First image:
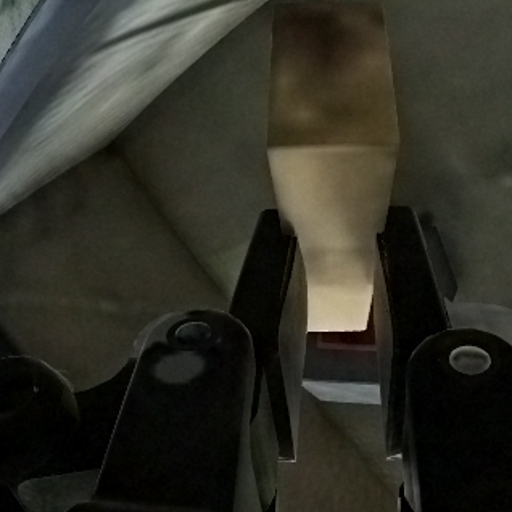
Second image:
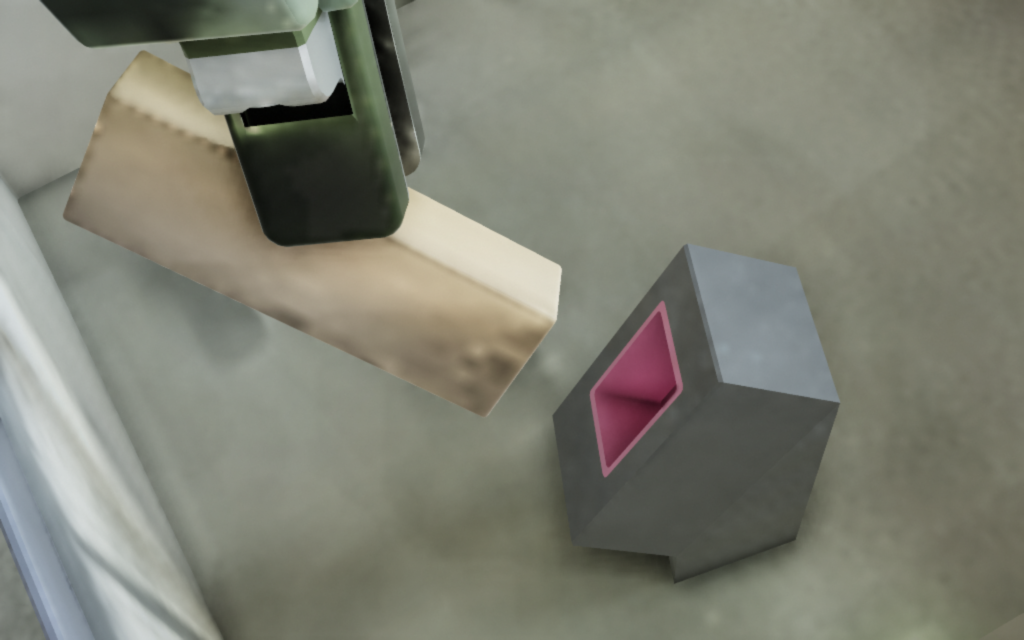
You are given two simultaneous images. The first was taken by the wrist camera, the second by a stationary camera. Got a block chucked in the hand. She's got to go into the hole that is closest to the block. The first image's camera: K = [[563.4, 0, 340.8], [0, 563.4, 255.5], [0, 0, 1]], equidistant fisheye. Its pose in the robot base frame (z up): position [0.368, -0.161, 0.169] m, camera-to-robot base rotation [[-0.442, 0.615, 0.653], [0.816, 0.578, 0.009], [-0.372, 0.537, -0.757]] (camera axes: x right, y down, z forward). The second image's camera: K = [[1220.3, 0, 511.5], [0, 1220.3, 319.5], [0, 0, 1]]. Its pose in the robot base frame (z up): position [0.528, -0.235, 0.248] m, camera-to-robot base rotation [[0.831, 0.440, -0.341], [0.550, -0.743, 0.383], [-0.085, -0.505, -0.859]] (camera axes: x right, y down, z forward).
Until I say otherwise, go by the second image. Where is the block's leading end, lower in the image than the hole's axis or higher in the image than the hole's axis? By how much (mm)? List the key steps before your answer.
Leading end at (524, 343), hole at (633, 391)
Gap along the axis ≈ 23.5 mm
Pushed straight in, it lands at (647, 364)
Its miss has a component of 28.1 px up in the image
Scale that way ≈ 5.69 px/mm
Offset = 28.1 / 5.69 = 4.9 mm
Final answer: higher, 4.9 mm
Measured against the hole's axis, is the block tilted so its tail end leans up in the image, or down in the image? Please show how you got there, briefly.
Leading end at (524, 343)
50 mm back along its center line: (248, 209)
If it were straight, that would be at (225, 290)
The difference has a component of 85.7 px up in the image
At about 6.44 px/mm, that's 85.7 / 6.44 = 13.3 mm
Its tail end leans asin(13.3 / 50) = 15° that way, so its leading end points down in the image
Final answer: up
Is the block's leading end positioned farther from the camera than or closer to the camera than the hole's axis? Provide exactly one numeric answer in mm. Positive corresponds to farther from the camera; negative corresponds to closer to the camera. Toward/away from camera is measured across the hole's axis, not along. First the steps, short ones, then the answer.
The second image: leading end at (524, 343), hole at (633, 391)
The first image: leading end at (332, 283), hole at (355, 300)
Let g be the gap along the axis, d the offset away from the second image's camera, and s the offset downward in the second image
s ≈ -4.9 mm
In the second image it looks 19.1 mm out along the axis: 0.88 g + 0.47 d + 0.01 s = 19.1
In the first image it looks -2.3 mm across the axis (right is positive): 0.97 d - 0.22 s = -2.3
Solving: g = 23.6 mm, d = -3.5 mm
Final answer: -3.5
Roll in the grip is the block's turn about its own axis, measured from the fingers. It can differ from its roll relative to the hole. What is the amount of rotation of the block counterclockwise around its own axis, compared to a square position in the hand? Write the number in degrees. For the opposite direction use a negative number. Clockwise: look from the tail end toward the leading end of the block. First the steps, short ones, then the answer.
Across its leading end, its midline runs from (490, 391) to (561, 291)
Square in the fingers, that would run from (490, 390) to (561, 293)
So it's rolled about 2° counterclockwise
Final answer: 2
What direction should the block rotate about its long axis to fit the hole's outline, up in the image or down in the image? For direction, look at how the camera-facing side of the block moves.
down
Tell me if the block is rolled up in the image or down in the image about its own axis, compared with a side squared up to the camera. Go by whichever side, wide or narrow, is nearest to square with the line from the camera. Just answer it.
down
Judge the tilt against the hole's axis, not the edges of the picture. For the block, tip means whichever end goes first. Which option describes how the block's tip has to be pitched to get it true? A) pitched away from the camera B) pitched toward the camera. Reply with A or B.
A
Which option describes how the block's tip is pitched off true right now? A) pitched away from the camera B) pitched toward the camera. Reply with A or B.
B
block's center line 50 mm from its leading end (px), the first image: (323, 172)
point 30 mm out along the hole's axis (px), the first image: (321, 249)
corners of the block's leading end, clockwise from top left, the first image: (300, 238), (361, 235), (366, 331), (301, 333)
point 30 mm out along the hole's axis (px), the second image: (476, 365)
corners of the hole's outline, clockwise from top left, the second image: (659, 309), (678, 389), (607, 469), (593, 392)
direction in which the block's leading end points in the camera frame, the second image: [0.88, 0.43, 0.23]
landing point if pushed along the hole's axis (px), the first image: (358, 320)
